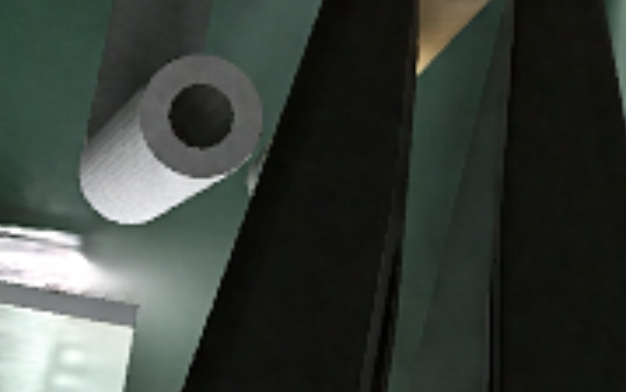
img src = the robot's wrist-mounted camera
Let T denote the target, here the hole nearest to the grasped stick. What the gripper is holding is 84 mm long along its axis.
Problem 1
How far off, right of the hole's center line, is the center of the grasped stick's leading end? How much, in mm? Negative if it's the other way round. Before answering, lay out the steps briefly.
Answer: Leading end at (276,180), hole at (201,116)
Gap along the axis ≈ 12.2 mm
Pushed straight in, it lands at (249,194)
Its miss has a component of 48.2 px right
Scale that way ≈ 11.59 px/mm
Offset = 48.2 / 11.59 = 4.2 mm
So: 4.2

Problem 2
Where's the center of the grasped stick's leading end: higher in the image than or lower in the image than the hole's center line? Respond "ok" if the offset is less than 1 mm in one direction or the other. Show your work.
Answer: Leading end at (276,180), hole at (201,116)
Gap along the axis ≈ 12.2 mm
Pushed straight in, it lands at (249,194)
Its miss has a component of 77.0 px down in the image
Scale that way ≈ 11.73 px/mm
Offset = 77.0 / 11.73 = 6.6 mm
So: lower

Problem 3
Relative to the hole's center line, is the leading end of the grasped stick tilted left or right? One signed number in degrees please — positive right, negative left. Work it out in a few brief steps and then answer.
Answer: Leading end at (276,180)
50 mm back along its center line: (390,45)
If it were straight, that would be at (433,100)
The difference has a component of 42.1 px left
At about 16.45 px/mm, that's 42.1 / 16.45 = 2.6 mm
Its back end leans asin(2.6 / 50) = 3° that way, so its leading end points right
So: 3

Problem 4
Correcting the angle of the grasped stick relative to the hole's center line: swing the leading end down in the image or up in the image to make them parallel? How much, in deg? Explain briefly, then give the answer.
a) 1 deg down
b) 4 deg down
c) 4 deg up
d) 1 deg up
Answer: Leading end at (276,180)
50 mm back along its center line: (390,45)
If it were straight, that would be at (433,100)
The difference has a component of 54.1 px up in the image
At about 16.77 px/mm, that's 54.1 / 16.77 = 3.2 mm
Its back end leans asin(3.2 / 50) = 4° that way, so its leading end points down in the image
So: c

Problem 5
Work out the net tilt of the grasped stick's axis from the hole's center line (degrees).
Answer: 5 deg
